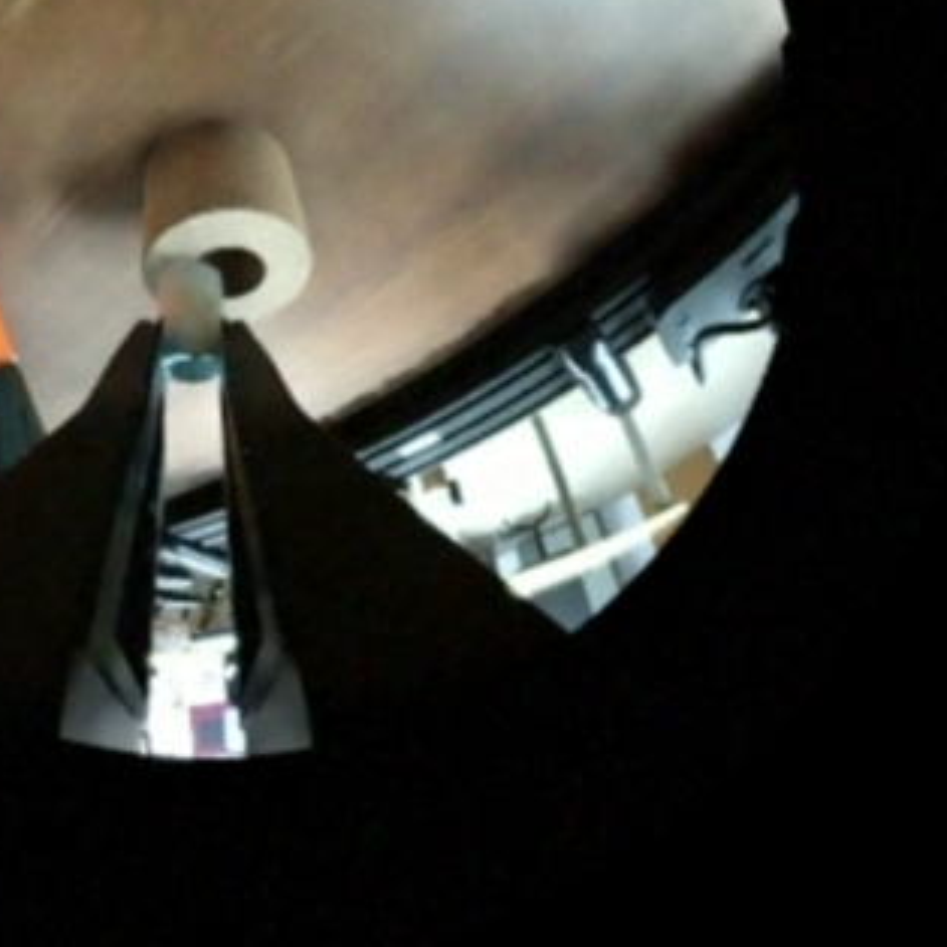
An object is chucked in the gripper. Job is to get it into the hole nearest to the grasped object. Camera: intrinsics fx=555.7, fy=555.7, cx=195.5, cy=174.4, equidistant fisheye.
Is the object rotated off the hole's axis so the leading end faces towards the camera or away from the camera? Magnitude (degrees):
6.2° towards

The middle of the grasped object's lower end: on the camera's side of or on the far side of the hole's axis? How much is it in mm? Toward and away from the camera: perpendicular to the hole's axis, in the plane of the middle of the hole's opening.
1 mm to the camera's side

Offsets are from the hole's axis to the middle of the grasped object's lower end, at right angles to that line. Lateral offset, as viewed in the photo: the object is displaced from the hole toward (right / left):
Left

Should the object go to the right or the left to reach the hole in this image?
The right
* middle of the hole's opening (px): (227, 274)
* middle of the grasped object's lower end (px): (189, 278)
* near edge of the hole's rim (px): (226, 246)
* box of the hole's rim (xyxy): [187, 246, 267, 299]
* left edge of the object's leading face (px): (159, 280)
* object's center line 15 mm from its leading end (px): (191, 344)

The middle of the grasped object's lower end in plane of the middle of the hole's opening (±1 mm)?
yes
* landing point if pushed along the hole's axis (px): (189, 275)
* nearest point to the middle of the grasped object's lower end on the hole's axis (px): (227, 277)
